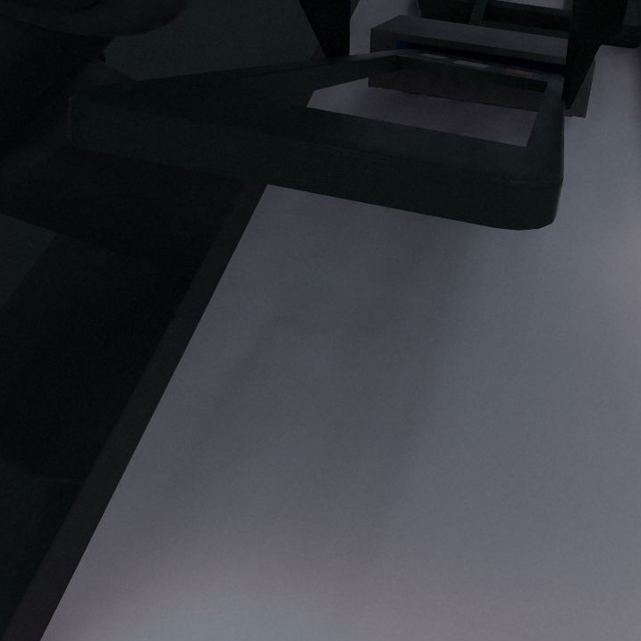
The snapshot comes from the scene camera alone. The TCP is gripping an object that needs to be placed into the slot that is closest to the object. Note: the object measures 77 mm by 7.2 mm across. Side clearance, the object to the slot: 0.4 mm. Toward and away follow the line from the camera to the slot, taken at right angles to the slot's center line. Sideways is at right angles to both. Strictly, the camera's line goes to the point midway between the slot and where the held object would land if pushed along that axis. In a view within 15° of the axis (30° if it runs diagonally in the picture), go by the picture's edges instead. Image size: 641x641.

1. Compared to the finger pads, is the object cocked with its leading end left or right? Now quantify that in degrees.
Left, 1°
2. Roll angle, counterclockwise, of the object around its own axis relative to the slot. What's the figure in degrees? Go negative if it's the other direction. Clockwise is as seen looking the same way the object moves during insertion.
-1
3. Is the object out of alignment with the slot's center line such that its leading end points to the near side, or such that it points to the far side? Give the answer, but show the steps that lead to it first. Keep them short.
Leading end at [484, 68]
50 mm back along its center line: [462, 79]
If it were straight, that would be at [467, 101]
The difference has a component of 15.9 px to the near side
At about 2.52 px/mm, that's 15.9 / 2.52 = 6.3 mm
Its tail end leans asin(6.3 / 50) = 7° that way, so its leading end points to the far side
So: Far side
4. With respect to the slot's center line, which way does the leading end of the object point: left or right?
Right
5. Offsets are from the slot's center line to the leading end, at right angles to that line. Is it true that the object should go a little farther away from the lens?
No
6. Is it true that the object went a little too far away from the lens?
Yes
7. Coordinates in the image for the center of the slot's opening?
[485, 62]
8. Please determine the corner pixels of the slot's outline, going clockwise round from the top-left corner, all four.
[406, 42], [566, 65], [563, 81], [405, 58]
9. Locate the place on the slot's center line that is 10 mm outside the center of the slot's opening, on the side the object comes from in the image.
[483, 67]
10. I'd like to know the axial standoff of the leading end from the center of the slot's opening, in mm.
5.5 mm
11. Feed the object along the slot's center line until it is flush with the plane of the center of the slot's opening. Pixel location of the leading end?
[485, 66]
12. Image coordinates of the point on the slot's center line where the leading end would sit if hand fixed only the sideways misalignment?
[484, 64]
